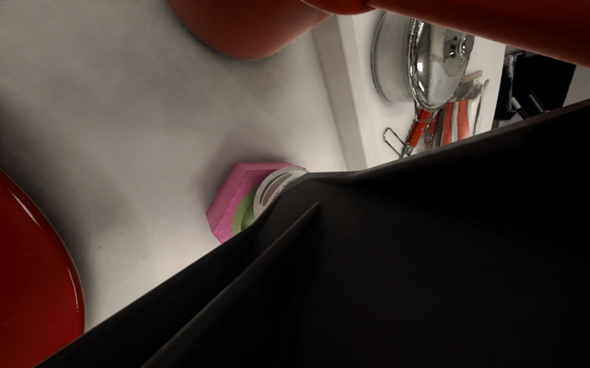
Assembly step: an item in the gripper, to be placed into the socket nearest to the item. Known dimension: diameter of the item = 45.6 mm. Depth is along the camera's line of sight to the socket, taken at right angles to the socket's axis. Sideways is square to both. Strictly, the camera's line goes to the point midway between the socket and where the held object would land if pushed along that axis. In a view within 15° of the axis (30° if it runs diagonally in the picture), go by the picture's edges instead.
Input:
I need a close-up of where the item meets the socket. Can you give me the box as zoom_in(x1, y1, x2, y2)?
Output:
zoom_in(150, 90, 360, 300)
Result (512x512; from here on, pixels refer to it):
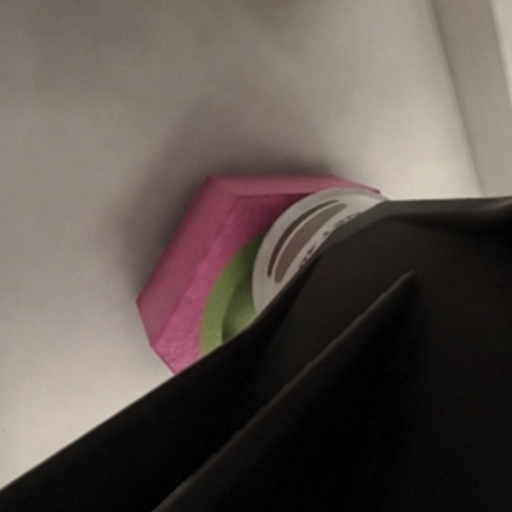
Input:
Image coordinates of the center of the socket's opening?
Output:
(309, 317)
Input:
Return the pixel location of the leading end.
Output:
(344, 278)
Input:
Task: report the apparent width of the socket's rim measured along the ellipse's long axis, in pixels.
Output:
180 px
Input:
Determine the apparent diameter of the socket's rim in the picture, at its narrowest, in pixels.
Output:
141 px
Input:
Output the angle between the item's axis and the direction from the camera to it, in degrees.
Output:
24 deg
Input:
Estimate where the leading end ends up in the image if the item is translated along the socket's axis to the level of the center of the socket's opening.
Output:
(327, 267)
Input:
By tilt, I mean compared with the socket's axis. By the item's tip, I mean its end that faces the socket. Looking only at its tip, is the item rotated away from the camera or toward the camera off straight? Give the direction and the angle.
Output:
Away from the camera, 14°
